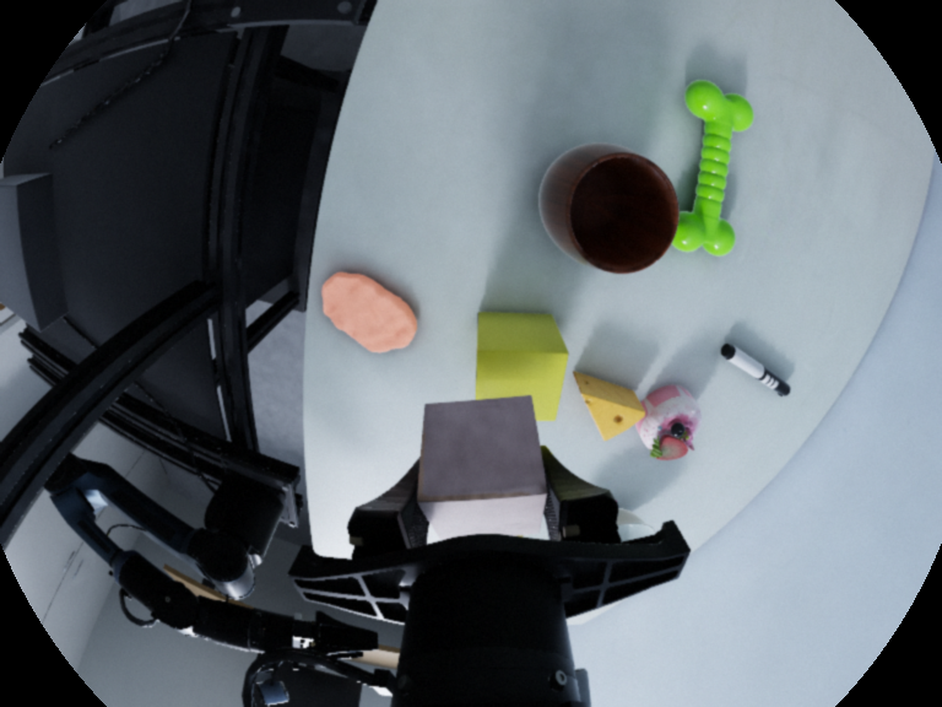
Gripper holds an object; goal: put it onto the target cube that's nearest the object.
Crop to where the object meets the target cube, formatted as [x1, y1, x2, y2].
[320, 220, 630, 530]
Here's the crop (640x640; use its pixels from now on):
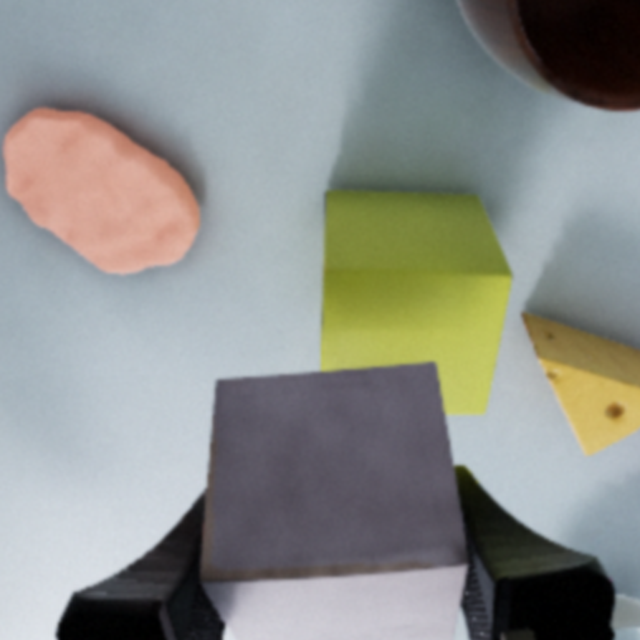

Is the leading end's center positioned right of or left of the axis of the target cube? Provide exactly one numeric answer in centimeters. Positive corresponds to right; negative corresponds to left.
-2.65

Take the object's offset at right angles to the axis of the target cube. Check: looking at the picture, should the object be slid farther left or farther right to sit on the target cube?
Farther right

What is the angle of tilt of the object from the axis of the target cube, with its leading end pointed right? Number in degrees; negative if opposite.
-1

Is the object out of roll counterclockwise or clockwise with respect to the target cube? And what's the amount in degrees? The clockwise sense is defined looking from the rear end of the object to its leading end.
Counterclockwise, 7°

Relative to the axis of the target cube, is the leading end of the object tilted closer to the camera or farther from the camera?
Closer

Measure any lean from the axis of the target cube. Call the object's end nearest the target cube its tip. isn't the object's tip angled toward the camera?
yes

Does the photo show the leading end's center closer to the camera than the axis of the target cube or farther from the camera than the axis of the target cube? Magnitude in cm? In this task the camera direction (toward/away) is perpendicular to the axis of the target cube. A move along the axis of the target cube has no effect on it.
Farther, 0.40 cm

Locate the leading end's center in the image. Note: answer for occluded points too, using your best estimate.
x=333, y=433

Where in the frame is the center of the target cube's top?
x=412, y=349

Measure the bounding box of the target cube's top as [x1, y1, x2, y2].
[318, 268, 515, 416]

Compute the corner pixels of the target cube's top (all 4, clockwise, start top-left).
x=322, y=268, x=515, y=273, x=486, y=416, x=318, y=415

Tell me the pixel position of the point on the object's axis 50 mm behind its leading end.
x=340, y=588

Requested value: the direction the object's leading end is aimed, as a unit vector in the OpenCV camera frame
[-0.02, -0.67, 0.74]

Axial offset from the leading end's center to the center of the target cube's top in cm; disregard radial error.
3.30 cm

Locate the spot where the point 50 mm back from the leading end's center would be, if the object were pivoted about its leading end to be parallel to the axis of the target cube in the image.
x=334, y=570

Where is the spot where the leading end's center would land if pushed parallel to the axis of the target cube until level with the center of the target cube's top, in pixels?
x=333, y=365

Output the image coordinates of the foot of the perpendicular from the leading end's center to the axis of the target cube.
x=422, y=416
